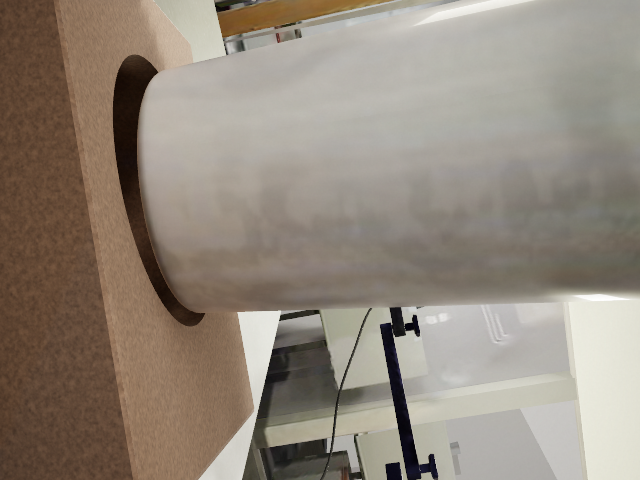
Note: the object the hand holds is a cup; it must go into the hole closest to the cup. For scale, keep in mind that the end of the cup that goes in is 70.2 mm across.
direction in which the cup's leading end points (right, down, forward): [-0.99, 0.12, 0.11]
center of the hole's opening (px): [171, 192]
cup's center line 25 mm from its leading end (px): [271, 182]
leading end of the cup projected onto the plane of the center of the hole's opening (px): [172, 195]
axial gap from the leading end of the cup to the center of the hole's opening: 2.5 mm
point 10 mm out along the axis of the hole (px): [206, 185]

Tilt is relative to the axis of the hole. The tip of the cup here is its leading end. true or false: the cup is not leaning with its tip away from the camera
false

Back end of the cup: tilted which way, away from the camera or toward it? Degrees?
Toward the camera, 2°
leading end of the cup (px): [181, 193]

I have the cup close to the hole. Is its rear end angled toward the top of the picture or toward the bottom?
Bottom

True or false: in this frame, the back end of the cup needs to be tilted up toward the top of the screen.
True
